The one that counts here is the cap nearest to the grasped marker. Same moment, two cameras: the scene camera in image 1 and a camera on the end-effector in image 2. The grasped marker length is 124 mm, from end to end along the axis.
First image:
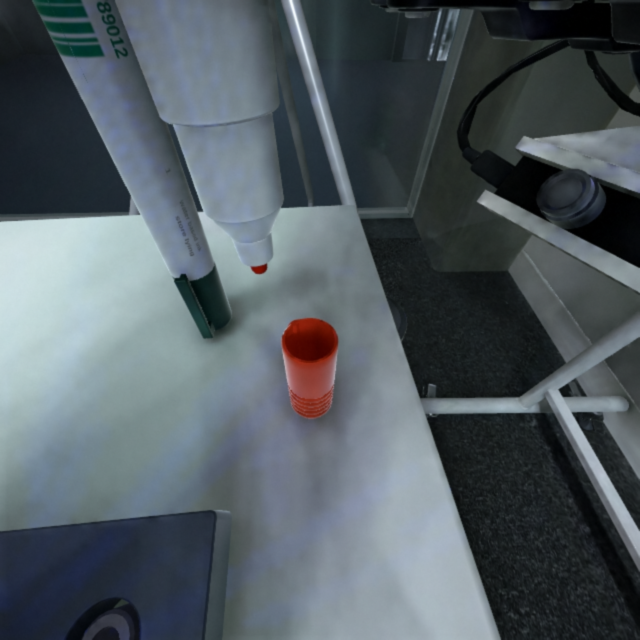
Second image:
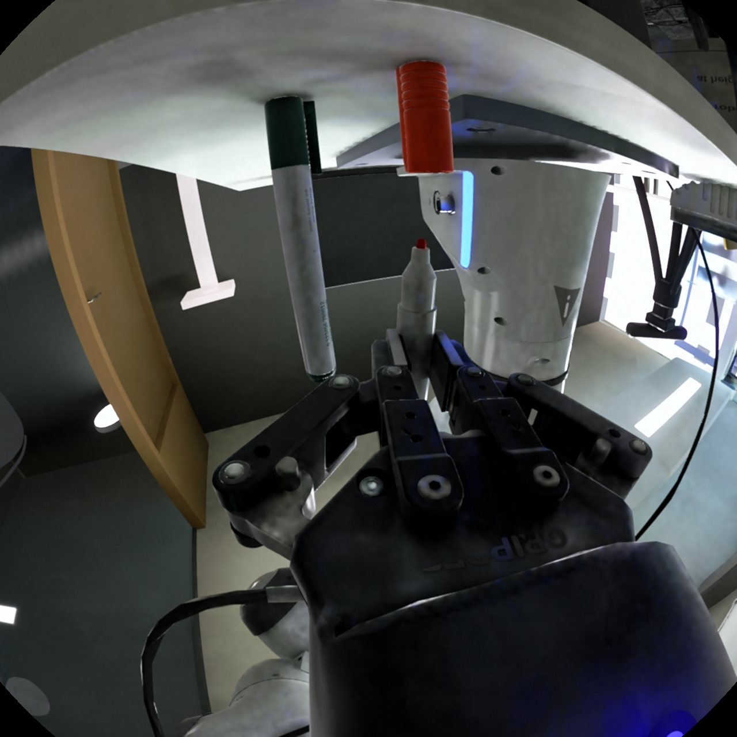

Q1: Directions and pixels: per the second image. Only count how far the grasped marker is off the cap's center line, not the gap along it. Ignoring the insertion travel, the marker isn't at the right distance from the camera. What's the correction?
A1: Bring it closer to the camera.

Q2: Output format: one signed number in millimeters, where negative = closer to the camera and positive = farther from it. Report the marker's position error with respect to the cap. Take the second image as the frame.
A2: 9

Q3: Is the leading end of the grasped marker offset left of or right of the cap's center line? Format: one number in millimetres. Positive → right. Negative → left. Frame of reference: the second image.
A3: -5

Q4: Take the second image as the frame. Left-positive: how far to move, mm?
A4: -5 mm
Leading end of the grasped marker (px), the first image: (260, 272)
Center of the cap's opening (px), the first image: (309, 339)
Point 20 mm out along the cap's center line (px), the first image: (308, 293)
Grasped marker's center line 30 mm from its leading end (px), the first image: (221, 109)
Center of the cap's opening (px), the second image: (430, 171)
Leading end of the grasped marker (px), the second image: (421, 238)
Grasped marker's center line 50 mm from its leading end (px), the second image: (414, 345)
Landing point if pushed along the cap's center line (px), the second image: (417, 173)
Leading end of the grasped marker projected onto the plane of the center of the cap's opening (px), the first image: (274, 340)
